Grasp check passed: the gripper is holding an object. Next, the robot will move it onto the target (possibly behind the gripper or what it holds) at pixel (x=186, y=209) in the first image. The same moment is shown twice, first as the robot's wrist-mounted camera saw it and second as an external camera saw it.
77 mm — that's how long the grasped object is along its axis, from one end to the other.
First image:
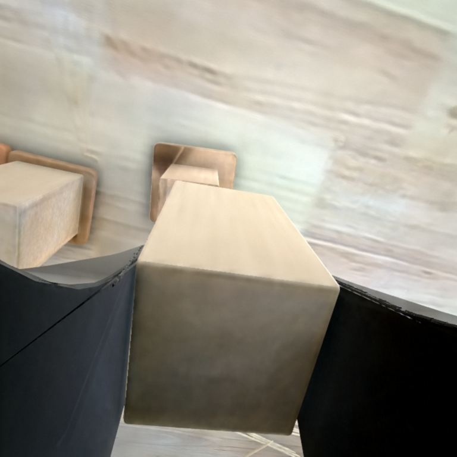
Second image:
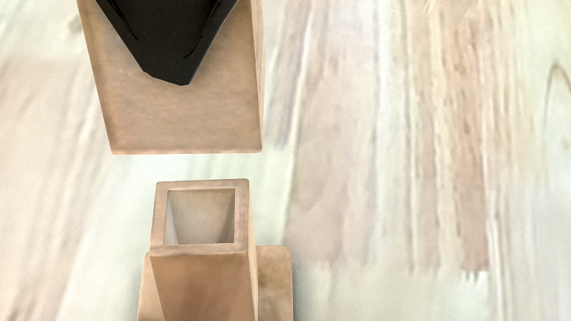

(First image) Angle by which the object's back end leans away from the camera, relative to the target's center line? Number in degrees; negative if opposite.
0
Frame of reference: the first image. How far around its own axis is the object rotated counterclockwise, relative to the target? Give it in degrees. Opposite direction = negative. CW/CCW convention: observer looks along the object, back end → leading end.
-1
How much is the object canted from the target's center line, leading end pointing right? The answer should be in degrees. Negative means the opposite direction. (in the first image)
0
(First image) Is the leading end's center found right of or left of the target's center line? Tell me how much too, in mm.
Right, 16 mm
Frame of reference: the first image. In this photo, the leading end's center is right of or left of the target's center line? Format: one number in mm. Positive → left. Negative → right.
-16
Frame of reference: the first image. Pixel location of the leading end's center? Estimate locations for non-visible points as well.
(217, 235)
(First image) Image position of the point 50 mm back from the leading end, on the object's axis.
(221, 295)
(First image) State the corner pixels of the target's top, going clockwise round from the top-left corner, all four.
(159, 177), (220, 185), (212, 240), (154, 233)
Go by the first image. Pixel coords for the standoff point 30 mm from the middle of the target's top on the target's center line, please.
(182, 228)
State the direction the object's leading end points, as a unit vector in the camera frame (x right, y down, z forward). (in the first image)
[-0.05, -0.34, 0.94]
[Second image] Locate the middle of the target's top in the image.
(200, 215)
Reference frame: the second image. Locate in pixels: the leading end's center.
(192, 104)
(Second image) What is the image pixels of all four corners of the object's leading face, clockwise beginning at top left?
(129, 59), (266, 57), (262, 154), (110, 156)
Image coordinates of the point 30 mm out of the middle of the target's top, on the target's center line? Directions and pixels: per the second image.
(189, 150)
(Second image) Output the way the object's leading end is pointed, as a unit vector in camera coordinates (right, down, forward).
[0.03, 0.69, 0.73]
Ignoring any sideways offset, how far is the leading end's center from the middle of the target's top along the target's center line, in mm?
34 mm
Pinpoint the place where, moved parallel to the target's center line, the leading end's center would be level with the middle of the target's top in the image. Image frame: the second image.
(203, 178)
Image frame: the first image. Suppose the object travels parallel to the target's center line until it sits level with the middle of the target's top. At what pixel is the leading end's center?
(216, 213)
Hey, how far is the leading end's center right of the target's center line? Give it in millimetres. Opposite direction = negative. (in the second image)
3
